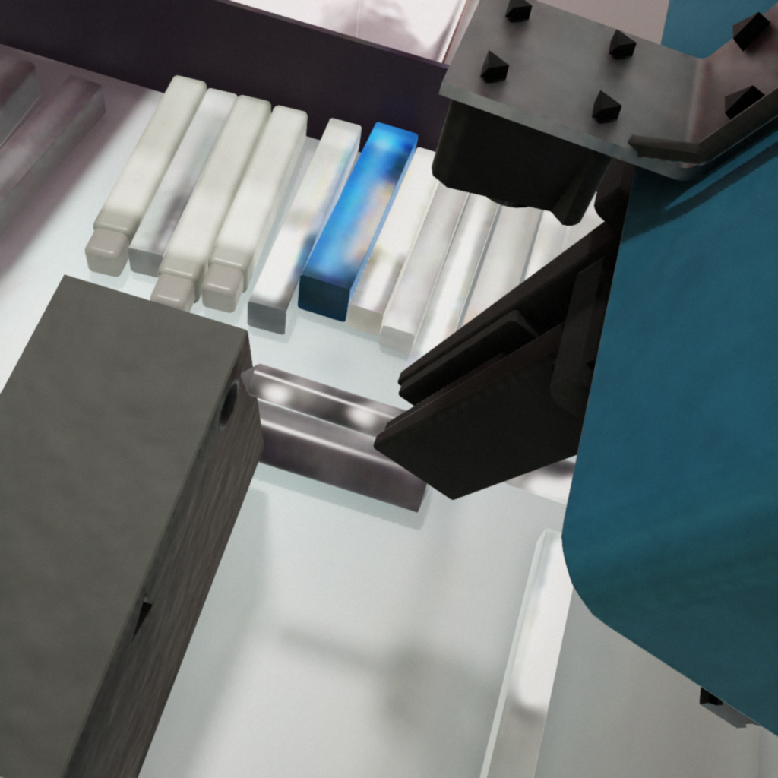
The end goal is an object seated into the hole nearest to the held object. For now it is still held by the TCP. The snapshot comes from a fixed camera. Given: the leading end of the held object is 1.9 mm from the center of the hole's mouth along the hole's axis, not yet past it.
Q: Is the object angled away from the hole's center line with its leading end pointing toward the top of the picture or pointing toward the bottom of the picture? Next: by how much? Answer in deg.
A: up, 1.2°
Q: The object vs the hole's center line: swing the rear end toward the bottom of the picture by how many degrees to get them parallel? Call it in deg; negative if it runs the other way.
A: -1.2
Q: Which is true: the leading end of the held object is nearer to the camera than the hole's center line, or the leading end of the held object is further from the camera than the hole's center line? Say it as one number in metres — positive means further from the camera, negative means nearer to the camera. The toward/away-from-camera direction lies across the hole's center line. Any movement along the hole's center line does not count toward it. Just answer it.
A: -0.006
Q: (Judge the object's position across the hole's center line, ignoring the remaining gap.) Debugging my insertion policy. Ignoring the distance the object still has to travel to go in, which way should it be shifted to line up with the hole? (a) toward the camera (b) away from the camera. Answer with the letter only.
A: b
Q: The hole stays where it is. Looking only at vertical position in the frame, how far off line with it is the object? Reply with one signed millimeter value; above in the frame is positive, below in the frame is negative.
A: +8 mm
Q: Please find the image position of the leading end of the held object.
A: [241, 374]
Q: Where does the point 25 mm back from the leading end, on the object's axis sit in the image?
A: [341, 407]
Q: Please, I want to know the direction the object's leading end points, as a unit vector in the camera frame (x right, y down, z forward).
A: [-0.95, -0.31, 0.06]
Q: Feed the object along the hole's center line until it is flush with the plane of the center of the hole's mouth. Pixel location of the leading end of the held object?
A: [233, 372]
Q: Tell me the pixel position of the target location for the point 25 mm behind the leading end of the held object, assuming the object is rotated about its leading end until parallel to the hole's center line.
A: [342, 405]
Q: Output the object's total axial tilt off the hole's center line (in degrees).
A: 1.4°
